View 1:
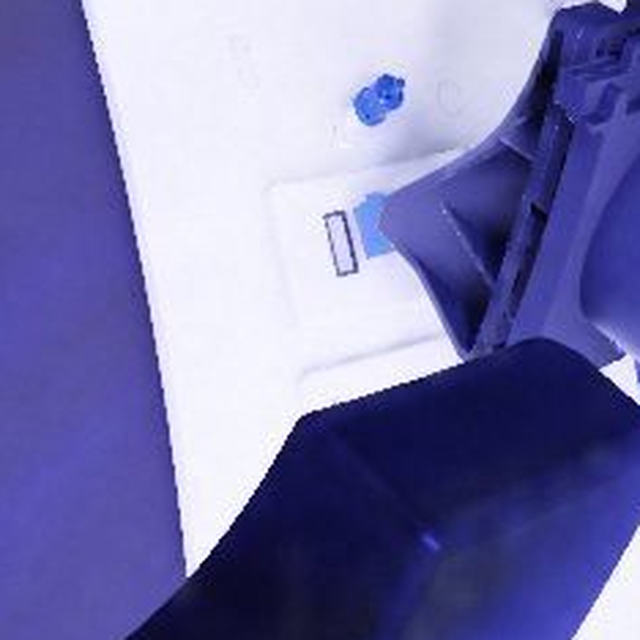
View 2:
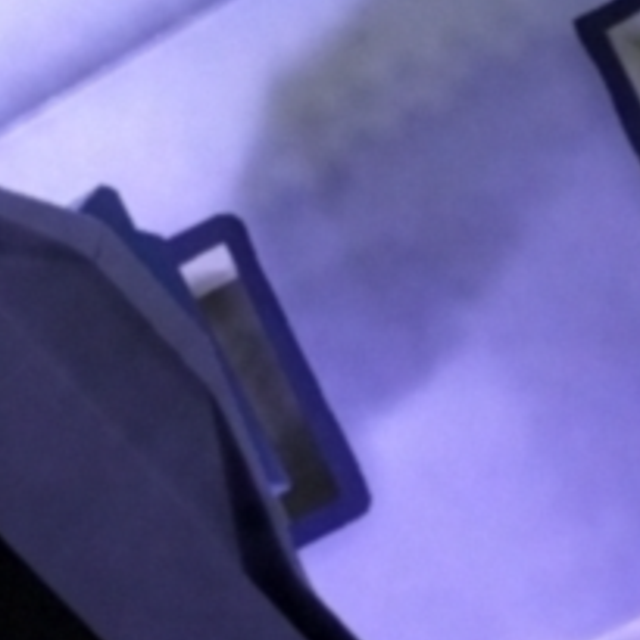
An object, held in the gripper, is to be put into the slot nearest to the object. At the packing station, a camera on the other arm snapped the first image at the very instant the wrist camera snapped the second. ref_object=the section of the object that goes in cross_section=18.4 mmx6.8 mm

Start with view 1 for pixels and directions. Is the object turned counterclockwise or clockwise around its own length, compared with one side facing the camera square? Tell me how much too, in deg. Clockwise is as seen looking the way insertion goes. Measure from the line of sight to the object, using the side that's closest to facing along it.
Clockwise, 11 degrees
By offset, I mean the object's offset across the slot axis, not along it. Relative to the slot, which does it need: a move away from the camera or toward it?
toward
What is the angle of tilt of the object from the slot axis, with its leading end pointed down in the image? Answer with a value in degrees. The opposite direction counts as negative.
-1
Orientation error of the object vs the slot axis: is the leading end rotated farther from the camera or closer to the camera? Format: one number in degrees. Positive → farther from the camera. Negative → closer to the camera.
0
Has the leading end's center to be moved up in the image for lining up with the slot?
Yes
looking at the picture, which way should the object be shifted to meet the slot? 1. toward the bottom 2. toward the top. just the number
2
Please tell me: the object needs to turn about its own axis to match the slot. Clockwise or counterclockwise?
Clockwise
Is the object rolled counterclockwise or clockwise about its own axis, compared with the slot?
Counterclockwise
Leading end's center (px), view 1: [366, 232]
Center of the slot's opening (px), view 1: [341, 243]
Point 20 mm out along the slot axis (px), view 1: [374, 222]
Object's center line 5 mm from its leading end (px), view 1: [375, 227]
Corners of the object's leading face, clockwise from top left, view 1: [352, 208], [365, 204], [380, 256], [366, 260]
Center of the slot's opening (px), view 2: [235, 391]
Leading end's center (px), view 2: [183, 385]
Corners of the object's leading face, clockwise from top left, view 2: [76, 287], [161, 234], [293, 486], [204, 537]
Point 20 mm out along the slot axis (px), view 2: [114, 370]
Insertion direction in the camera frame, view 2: [0.46, 0.09, 0.89]
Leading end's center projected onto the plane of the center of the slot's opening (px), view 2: [258, 398]
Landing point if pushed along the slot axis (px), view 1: [344, 245]
